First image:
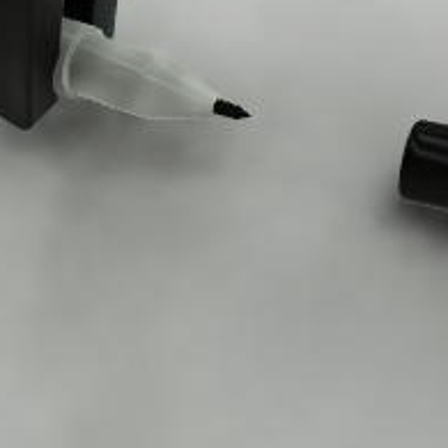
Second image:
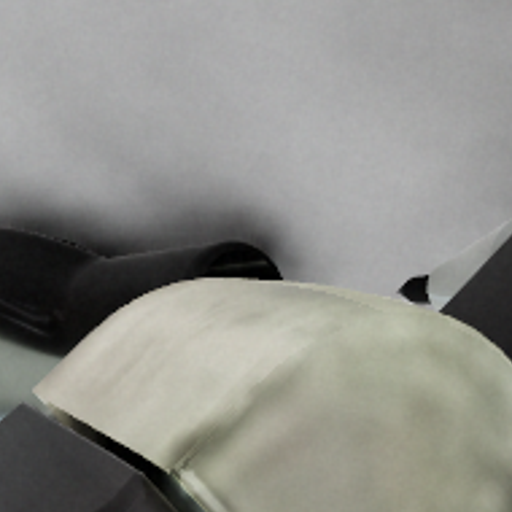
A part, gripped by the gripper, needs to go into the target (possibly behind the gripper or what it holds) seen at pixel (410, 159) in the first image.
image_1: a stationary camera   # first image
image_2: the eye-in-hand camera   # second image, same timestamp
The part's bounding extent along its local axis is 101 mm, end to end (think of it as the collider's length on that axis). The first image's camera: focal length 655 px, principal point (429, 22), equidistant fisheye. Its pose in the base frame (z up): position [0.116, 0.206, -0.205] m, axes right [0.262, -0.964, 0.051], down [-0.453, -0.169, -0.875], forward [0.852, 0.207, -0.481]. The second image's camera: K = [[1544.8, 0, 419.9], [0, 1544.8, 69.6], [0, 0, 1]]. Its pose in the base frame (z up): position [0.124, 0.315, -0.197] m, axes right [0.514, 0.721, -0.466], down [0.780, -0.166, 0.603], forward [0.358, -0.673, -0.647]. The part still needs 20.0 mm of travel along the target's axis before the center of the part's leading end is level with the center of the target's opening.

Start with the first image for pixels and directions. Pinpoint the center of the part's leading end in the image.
(251, 116)
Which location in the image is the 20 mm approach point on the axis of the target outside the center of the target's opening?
(261, 124)
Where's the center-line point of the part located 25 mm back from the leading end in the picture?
(90, 65)
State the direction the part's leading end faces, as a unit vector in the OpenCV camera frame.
[0.97, 0.23, -0.10]
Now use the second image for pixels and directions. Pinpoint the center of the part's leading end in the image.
(396, 291)
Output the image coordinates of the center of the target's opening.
(241, 305)
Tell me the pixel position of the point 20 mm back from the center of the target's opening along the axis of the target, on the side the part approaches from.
(430, 285)
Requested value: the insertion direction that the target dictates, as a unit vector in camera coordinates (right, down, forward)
[-0.72, 0.17, 0.67]
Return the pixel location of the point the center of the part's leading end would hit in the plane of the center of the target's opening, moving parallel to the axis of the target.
(207, 310)
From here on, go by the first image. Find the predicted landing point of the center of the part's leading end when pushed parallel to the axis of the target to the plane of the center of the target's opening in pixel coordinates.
(406, 152)
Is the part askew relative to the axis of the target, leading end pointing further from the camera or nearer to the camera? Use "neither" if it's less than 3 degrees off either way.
Further
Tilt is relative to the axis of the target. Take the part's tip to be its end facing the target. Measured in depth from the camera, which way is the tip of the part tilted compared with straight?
Away from the camera
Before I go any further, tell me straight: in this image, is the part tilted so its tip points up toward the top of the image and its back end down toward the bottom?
No
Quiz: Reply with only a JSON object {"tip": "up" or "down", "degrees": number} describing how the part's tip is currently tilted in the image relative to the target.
{"tip": "down", "degrees": 2}
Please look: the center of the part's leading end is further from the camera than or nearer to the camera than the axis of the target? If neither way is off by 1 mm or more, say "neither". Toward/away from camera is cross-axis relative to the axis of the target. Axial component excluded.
Nearer
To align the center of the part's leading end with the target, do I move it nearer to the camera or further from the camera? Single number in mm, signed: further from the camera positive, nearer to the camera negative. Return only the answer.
+3.3
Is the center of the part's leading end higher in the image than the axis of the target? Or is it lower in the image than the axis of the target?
Higher
